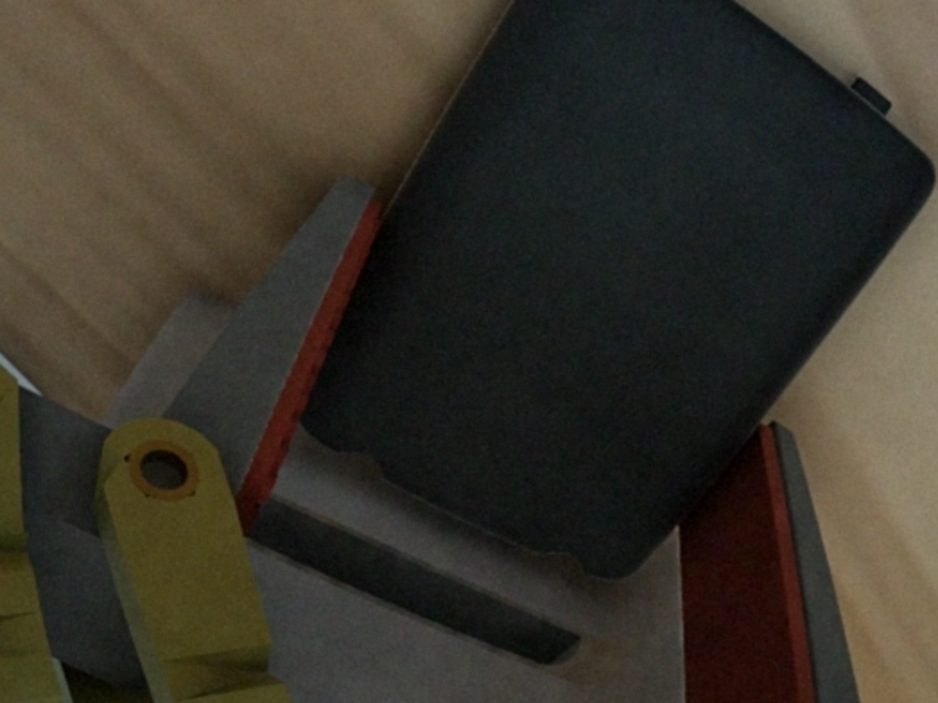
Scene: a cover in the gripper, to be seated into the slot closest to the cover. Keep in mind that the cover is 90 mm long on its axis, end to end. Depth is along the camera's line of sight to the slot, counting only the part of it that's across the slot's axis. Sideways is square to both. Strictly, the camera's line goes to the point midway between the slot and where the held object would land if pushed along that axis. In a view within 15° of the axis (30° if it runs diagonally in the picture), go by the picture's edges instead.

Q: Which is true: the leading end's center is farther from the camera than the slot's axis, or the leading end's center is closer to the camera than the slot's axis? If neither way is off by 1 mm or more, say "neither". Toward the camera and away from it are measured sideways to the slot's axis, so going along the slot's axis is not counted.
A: farther
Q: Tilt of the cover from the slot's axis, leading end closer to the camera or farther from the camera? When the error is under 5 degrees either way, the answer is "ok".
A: closer
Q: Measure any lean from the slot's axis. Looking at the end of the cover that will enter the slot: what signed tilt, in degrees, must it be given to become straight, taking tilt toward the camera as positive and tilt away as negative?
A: -14.1°
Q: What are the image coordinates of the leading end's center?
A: [459, 515]
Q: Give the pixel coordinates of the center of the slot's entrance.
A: [387, 575]
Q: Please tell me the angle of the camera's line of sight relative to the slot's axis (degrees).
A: 41.6
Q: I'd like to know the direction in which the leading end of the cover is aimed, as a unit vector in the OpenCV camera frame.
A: [-0.50, 0.73, 0.46]
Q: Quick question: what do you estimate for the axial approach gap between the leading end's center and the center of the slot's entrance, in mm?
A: 2.0
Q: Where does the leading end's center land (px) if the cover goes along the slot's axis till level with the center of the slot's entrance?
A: [453, 522]
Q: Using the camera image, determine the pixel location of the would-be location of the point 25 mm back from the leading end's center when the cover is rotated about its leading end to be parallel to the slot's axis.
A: [541, 414]
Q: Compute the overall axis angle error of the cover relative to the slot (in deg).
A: 14.6
